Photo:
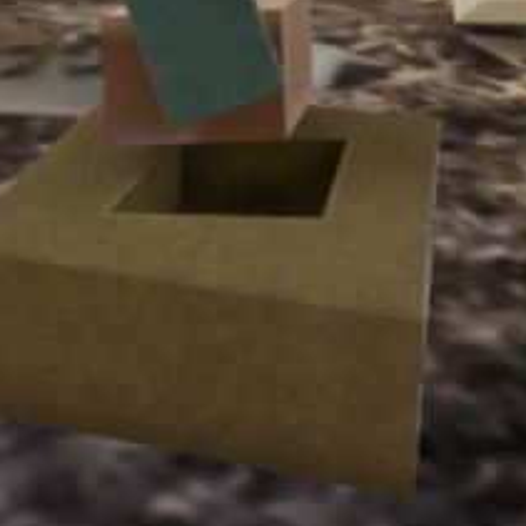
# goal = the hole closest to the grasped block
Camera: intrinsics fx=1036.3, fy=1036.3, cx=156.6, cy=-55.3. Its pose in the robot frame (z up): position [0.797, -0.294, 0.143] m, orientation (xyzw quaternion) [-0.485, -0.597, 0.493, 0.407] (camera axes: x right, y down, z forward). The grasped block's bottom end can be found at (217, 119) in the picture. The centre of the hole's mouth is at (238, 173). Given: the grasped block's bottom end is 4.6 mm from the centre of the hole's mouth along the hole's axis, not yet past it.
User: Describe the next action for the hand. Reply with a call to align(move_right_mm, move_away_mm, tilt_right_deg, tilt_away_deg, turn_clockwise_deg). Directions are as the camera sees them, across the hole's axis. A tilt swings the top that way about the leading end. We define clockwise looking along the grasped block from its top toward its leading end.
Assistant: align(4.5, -17.6, 3, -6, 0)

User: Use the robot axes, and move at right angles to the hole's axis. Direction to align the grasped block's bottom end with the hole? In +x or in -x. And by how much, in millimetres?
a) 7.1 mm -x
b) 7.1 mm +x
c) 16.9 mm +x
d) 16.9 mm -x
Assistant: c

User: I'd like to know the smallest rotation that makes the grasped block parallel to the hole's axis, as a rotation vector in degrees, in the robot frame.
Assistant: [-4, 5, 0]

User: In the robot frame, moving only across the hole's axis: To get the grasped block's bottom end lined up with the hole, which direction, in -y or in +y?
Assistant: +y

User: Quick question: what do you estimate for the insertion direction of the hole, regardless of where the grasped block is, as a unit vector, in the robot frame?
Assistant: [0.00, 0.00, -1.00]

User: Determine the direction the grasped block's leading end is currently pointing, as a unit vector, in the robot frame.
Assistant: [0.09, 0.07, -0.99]
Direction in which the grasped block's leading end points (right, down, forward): [0.04, 1.00, 0.08]
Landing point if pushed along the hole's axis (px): (217, 139)
